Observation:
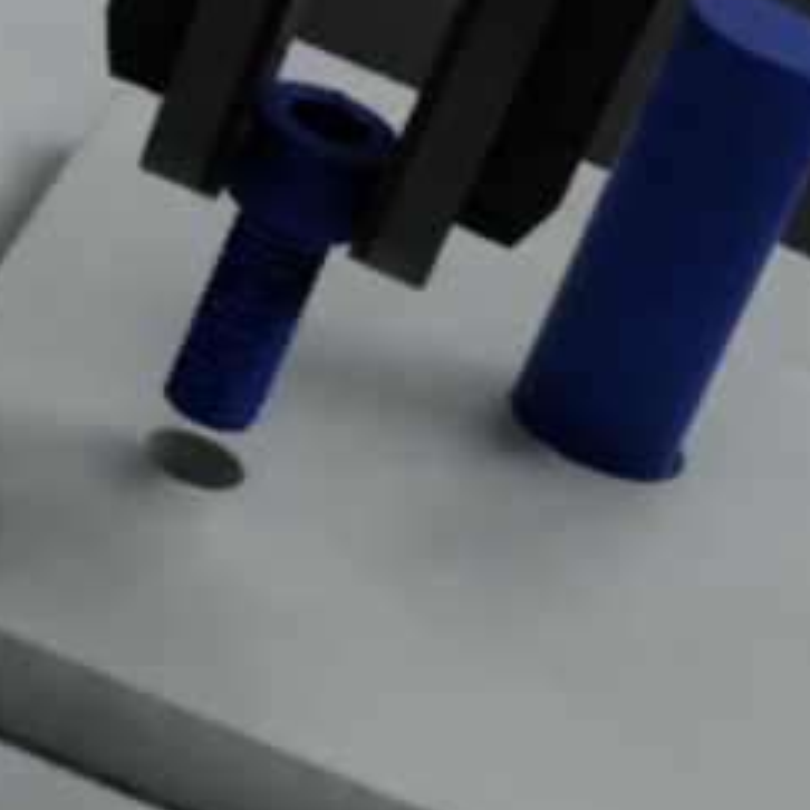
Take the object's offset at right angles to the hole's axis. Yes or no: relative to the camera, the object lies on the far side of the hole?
No
